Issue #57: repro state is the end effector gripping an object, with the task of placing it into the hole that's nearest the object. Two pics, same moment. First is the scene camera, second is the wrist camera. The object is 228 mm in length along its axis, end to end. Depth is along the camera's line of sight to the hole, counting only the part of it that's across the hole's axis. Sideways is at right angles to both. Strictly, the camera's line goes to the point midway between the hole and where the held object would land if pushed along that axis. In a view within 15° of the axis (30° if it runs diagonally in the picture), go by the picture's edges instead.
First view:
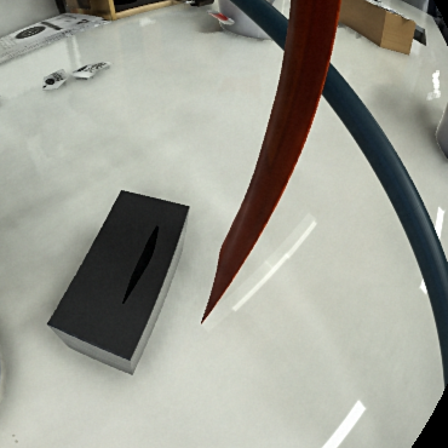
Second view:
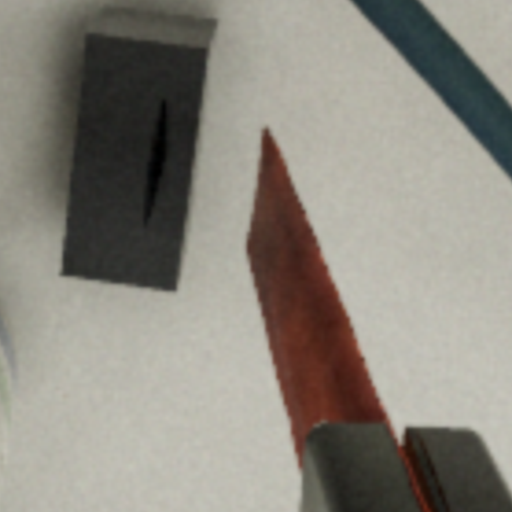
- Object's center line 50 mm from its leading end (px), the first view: [291, 99]
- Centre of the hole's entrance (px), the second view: [156, 164]
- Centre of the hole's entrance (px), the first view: [143, 262]

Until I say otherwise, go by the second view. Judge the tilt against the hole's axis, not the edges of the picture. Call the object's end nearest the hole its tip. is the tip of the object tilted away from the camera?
yes

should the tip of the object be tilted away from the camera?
no
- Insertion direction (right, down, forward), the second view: [0.15, -0.38, 0.91]
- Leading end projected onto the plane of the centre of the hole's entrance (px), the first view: [211, 286]
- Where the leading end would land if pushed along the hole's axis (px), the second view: [256, 183]
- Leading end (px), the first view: [213, 281]
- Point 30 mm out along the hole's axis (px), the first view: [140, 189]

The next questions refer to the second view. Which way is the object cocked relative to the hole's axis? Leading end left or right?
Left
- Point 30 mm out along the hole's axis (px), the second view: [140, 209]
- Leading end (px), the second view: [256, 187]
